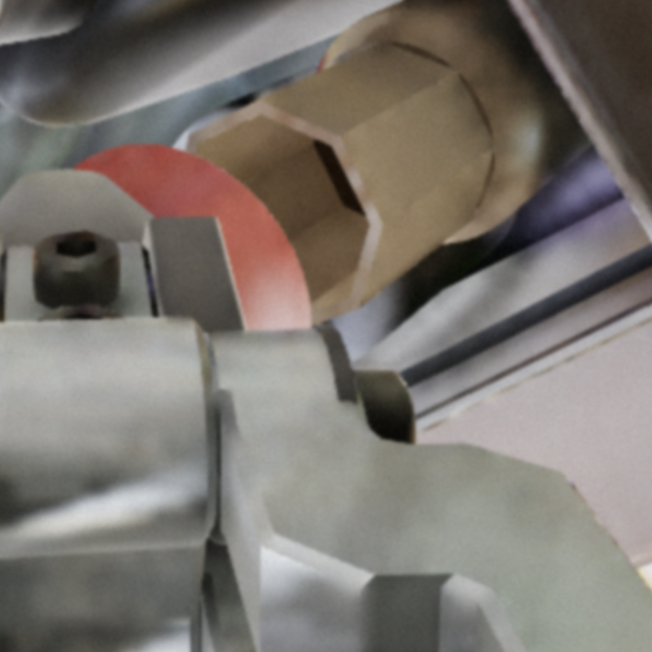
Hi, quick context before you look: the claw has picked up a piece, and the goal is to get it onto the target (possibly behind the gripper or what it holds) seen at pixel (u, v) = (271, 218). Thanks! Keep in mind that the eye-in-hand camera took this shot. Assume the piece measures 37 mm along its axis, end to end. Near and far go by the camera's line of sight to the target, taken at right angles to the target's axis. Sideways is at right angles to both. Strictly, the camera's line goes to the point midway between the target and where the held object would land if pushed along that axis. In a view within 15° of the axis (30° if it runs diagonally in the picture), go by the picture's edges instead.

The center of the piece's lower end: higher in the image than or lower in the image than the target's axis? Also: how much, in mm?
lower, 0.7 mm
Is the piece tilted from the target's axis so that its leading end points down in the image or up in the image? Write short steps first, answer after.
Leading end at [172, 287]
10 mm back along its center line: [122, 328]
If it were straight, that would be at [117, 320]
The difference has a component of 8.9 px down in the image
At about 10.51 px/mm, that's 8.9 / 10.51 = 0.8 mm
Its rear end leans asin(0.8 / 10) = 5° that way, so its leading end points up in the image
Answer: up
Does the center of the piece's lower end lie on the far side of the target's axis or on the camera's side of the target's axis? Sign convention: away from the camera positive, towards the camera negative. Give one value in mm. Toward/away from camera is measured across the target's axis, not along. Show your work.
Leading end at [172, 287], target at [271, 218]
Gap along the axis ≈ 16.6 mm
Pushed straight on, it lands at [251, 238]
Its miss has a component of 26.6 px away from the camera
Scale that way ≈ 7.45 px/mm
Offset = 26.6 / 7.45 = 3.6 mm
Answer: 3.6
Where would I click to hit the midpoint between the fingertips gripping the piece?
[47, 345]
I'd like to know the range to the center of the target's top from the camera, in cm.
16.9 cm
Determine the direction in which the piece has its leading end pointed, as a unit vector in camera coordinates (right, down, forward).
[0.50, -0.23, 0.84]
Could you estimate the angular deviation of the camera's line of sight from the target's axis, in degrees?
34°
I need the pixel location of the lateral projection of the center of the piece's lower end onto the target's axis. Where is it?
[192, 266]
